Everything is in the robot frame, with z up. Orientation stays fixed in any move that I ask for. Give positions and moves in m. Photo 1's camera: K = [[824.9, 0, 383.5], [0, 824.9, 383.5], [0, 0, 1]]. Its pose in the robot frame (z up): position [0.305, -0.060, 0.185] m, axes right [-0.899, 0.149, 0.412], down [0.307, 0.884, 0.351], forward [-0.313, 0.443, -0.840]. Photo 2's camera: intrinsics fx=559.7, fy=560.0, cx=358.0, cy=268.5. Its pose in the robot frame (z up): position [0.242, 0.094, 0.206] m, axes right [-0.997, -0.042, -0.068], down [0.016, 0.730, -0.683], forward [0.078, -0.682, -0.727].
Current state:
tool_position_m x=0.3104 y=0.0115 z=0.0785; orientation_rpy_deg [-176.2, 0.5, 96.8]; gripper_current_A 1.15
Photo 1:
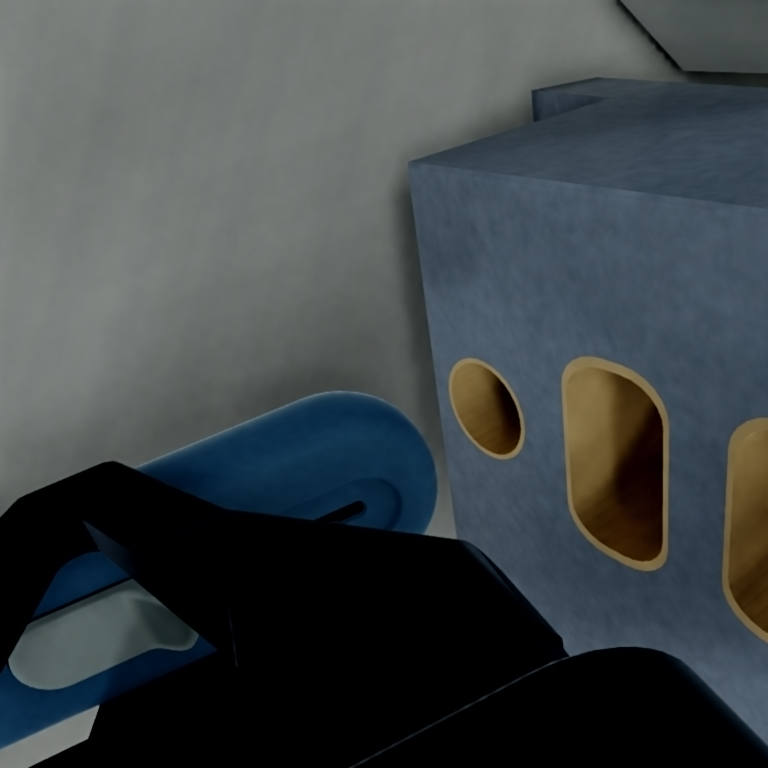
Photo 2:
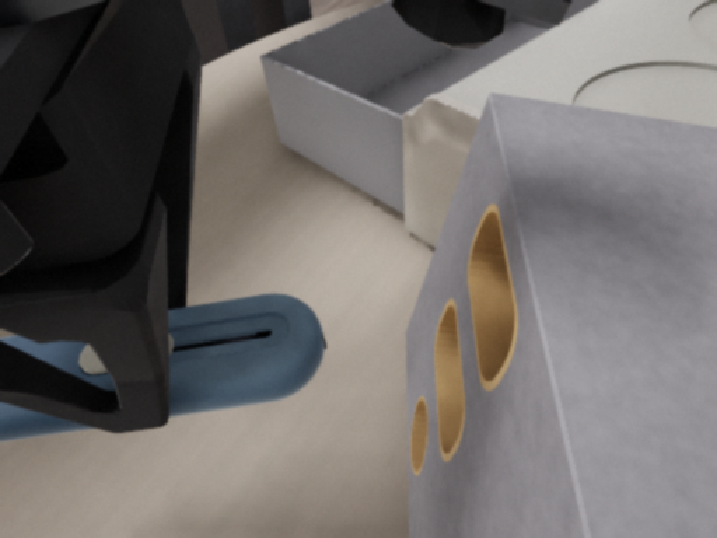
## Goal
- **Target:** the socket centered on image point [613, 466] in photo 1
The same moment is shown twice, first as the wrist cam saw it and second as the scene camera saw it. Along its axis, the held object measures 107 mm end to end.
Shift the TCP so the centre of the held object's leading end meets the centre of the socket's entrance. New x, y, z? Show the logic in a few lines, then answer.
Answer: Now at x=0.3104 y=0.0115 z=0.0785
Move by x=-0.0316 y=0.0138 z=0.0030
x: 0.3104 - 0.0316 = 0.2788
y: 0.0115 + 0.0138 = 0.0253
z: 0.0785 + 0.0030 = 0.0815
=> x=0.2788 y=0.0253 z=0.0815
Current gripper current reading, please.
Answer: 1.15 A
